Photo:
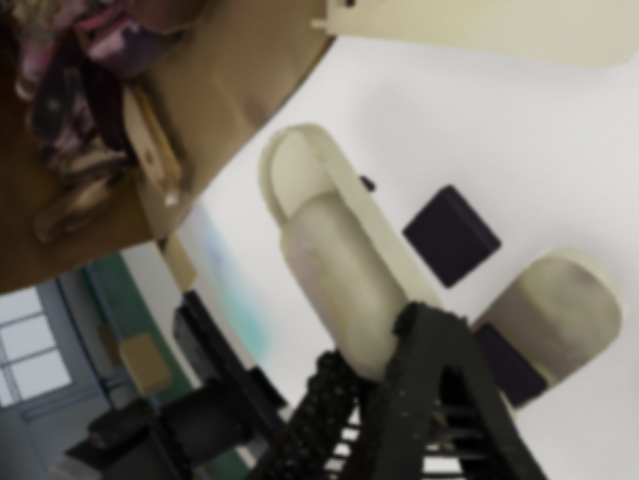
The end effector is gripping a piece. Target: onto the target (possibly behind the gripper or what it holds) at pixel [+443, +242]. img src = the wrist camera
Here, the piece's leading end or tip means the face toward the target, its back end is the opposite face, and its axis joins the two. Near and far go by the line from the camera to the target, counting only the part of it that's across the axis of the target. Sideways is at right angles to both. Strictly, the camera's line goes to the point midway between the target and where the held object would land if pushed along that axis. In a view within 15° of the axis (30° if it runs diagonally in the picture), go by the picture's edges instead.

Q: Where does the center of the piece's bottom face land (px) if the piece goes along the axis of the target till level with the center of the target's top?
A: (451, 252)

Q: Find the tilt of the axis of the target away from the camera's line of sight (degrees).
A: 40°

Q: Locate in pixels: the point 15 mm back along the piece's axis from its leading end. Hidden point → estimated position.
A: (347, 323)

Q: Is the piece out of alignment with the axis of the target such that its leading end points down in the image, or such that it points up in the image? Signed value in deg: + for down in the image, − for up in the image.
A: 0

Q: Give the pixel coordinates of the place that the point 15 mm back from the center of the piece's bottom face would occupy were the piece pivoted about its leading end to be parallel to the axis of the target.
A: (346, 322)

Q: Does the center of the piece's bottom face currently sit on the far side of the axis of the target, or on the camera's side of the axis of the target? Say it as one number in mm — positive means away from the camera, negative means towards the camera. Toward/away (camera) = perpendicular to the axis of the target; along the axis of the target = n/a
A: 0

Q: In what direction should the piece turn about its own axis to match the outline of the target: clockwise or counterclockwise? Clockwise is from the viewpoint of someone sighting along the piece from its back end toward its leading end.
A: counterclockwise

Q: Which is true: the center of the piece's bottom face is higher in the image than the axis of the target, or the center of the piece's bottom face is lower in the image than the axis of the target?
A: lower

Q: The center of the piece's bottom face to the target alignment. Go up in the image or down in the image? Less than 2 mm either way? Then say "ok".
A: up

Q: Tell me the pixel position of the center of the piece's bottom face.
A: (385, 297)

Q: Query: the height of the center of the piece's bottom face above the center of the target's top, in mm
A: 33 mm
